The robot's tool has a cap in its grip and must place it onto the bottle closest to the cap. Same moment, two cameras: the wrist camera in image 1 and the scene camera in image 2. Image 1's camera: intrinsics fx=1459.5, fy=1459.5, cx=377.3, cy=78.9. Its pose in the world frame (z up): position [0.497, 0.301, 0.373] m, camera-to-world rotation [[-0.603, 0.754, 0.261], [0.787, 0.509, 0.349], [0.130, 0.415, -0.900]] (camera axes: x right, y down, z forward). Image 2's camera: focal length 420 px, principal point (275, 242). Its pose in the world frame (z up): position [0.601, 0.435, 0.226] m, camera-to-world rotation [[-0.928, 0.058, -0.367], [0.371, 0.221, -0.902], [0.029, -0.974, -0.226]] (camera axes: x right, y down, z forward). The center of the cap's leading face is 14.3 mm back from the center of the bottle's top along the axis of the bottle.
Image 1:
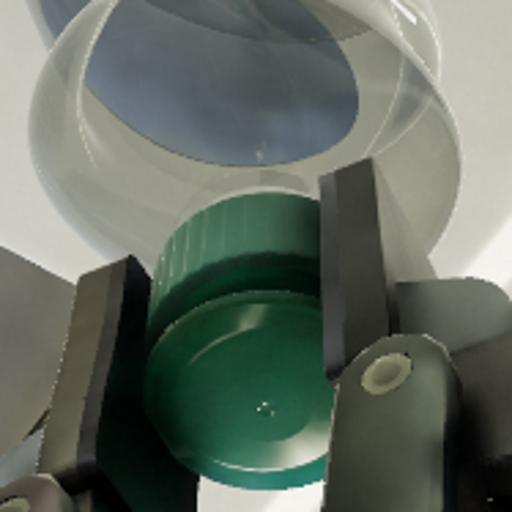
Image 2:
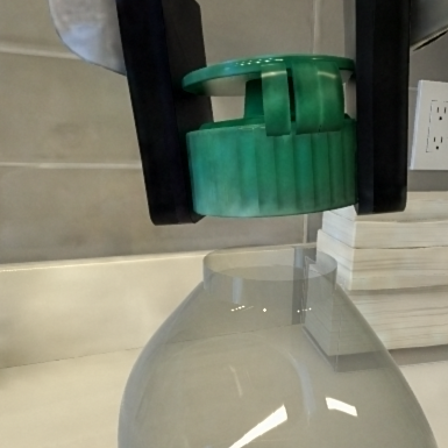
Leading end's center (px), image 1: (270, 290)
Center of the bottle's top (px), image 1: (261, 245)
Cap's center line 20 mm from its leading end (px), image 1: (267, 396)
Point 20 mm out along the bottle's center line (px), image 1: (270, 330)
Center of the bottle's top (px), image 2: (269, 282)
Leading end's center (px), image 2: (280, 201)
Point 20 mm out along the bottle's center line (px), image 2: (272, 168)
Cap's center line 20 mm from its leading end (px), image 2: (271, 78)
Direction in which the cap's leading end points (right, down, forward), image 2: [0.08, 0.97, 0.24]
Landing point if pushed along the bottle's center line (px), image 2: (277, 280)
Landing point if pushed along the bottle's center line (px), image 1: (264, 232)
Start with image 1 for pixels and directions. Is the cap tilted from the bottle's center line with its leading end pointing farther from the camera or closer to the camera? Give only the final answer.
Closer
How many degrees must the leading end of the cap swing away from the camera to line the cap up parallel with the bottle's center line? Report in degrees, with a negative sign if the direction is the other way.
3
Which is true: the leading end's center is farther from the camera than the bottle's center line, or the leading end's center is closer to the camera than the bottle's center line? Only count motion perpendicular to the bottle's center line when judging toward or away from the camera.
Closer
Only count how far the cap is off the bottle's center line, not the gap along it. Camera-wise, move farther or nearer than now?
Farther
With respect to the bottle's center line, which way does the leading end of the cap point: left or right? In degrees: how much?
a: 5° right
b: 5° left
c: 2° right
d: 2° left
a
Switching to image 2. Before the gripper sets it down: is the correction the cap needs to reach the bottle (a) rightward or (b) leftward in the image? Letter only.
b
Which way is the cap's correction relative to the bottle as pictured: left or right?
Left
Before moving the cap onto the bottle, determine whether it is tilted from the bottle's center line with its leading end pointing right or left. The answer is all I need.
Right
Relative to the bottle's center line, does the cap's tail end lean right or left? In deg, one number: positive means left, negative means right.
6
